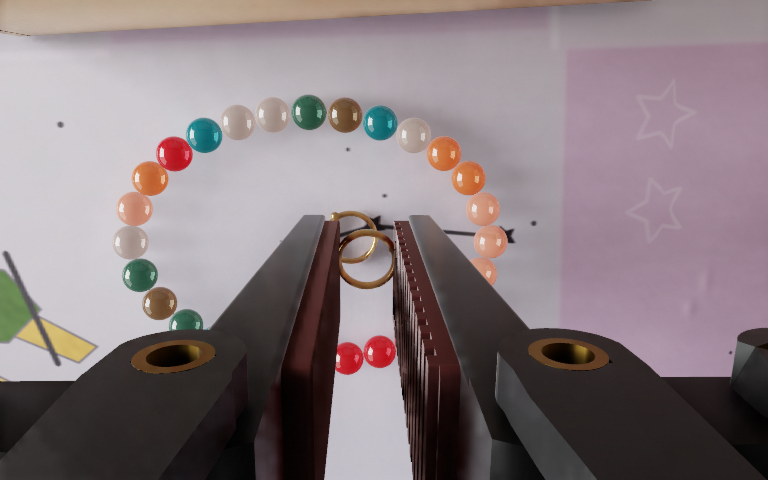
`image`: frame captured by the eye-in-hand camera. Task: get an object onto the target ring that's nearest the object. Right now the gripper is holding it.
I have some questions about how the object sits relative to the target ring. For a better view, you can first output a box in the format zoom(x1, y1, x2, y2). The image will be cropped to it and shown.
zoom(270, 180, 420, 330)
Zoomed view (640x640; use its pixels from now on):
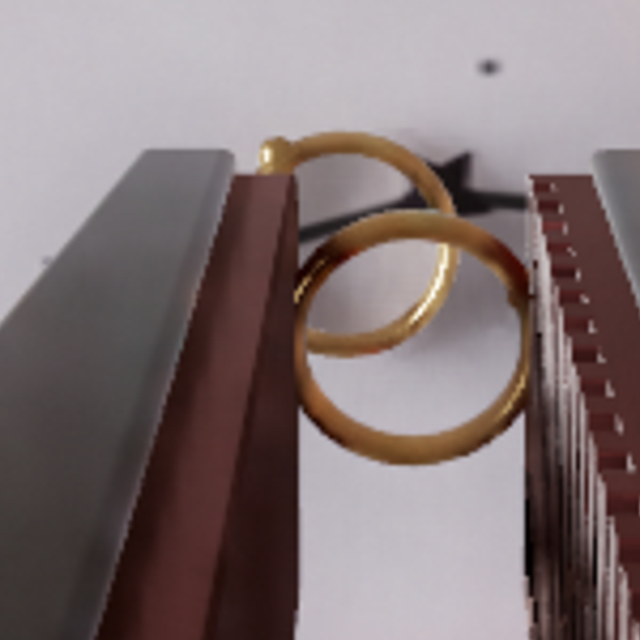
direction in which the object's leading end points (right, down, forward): [-0.03, -0.33, 0.94]
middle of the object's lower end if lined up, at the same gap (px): x=328, y=322

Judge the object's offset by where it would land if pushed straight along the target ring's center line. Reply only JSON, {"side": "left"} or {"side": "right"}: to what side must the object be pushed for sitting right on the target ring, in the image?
{"side": "left"}

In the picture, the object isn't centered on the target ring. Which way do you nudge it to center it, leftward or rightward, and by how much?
Leftward, 4.3 mm
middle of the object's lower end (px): x=420, y=327

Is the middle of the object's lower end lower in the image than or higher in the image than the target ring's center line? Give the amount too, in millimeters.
0.3 mm lower
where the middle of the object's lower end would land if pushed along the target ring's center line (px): x=419, y=247

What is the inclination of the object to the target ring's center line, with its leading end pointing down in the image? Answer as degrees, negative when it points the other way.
-7

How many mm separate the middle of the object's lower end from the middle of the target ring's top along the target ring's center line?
Hard to tell from nearly end-on: about 10 to 25 mm. A side view would settle it.
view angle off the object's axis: 21°
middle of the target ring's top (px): x=339, y=242
